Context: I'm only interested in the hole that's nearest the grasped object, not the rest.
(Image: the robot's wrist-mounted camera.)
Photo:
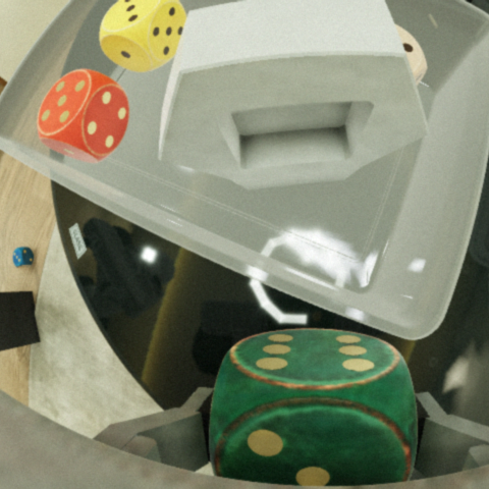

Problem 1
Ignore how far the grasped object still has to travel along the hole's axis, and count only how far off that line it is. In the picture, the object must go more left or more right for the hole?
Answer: More right
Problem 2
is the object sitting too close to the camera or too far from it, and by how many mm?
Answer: too close to the camera, 25.8 mm
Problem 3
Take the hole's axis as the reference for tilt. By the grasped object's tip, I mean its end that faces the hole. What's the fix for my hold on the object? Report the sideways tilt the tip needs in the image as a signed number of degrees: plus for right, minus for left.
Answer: -7°
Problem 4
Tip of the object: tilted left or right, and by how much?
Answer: Right by 7°
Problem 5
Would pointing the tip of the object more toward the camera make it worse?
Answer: Yes
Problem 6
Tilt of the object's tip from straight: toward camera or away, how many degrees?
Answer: Toward, 5°
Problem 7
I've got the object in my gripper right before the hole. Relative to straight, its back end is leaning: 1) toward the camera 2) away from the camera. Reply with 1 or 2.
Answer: 2
